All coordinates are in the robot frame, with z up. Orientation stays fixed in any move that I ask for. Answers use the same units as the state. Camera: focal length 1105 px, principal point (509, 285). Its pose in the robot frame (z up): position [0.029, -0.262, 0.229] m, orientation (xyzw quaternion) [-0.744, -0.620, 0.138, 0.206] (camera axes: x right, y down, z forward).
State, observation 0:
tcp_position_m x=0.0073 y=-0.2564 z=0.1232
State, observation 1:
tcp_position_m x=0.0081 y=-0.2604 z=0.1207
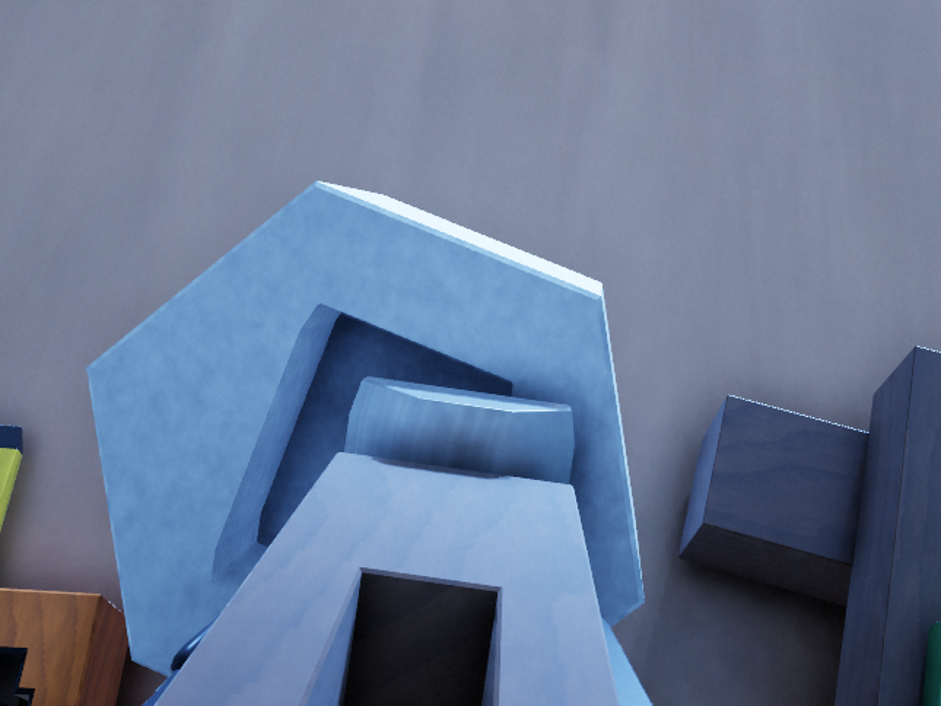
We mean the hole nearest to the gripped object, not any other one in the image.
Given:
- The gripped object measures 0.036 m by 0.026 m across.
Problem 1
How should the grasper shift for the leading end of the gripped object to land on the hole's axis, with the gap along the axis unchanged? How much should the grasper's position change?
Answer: x=-0.0074 y=-0.0099 z=0.0016
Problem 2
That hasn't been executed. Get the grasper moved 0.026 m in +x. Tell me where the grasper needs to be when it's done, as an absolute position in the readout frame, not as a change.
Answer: x=0.0341 y=-0.2604 z=0.1207
